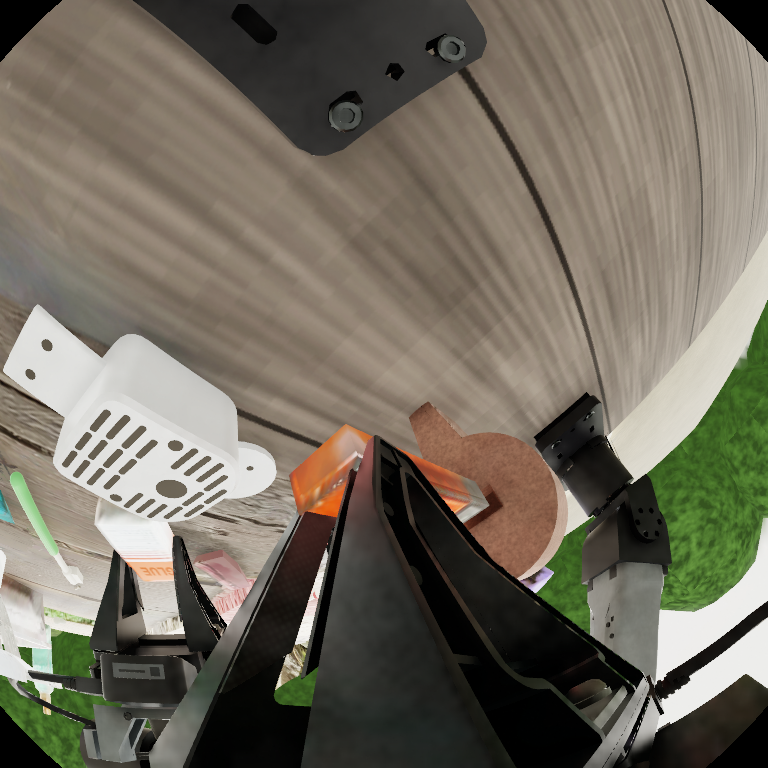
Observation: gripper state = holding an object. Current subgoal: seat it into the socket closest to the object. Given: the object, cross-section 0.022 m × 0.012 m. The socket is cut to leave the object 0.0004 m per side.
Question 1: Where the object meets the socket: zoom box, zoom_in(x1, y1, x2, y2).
zoom_in(410, 450, 540, 580)
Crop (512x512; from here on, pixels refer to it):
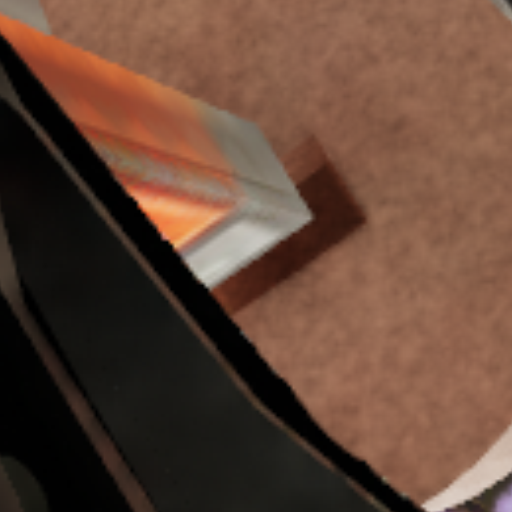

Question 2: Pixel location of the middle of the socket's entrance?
[262, 233]

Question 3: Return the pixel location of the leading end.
[200, 231]

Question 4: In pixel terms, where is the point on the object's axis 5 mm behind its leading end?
[180, 226]

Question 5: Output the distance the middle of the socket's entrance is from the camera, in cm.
16.4 cm

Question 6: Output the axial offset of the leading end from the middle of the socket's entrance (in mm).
19.6

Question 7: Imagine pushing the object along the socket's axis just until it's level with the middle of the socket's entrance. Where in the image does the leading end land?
[269, 250]

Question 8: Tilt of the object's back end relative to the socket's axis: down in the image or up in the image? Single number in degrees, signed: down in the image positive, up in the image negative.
1

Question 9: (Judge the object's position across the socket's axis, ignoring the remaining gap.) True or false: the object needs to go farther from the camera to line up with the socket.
True

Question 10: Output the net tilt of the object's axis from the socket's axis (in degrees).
1
